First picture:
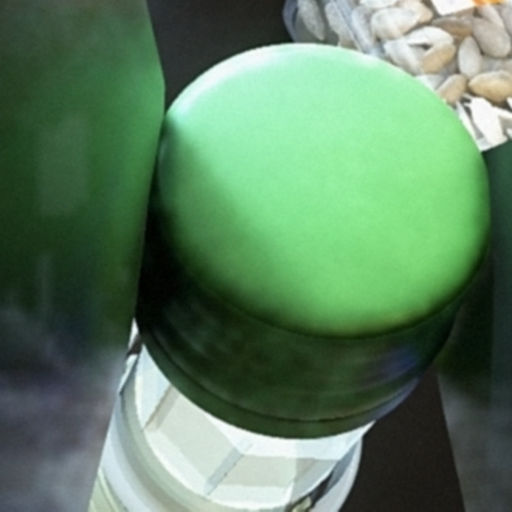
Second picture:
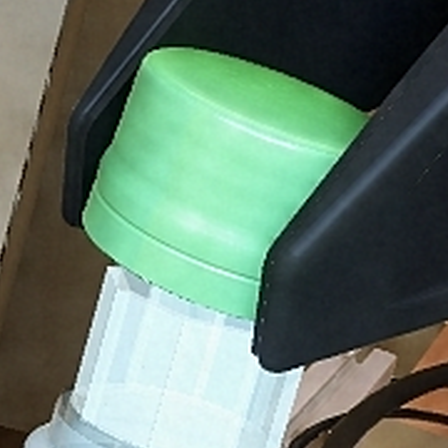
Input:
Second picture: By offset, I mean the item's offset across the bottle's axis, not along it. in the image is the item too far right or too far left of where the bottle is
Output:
too far left
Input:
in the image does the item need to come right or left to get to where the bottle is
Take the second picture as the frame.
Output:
right
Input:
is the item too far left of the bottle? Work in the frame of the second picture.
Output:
yes
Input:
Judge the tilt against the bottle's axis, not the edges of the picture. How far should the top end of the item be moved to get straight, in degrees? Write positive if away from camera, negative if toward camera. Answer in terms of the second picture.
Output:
+6°
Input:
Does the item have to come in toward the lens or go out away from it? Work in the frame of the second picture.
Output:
out
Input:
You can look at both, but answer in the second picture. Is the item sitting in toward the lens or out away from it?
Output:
in
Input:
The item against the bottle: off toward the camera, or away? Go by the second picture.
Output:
toward the camera
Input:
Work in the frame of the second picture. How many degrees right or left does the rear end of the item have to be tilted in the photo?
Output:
5° left.
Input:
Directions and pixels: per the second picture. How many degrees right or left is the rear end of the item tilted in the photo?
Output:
5° right.
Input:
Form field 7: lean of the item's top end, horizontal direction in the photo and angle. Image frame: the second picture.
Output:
Right, 5°
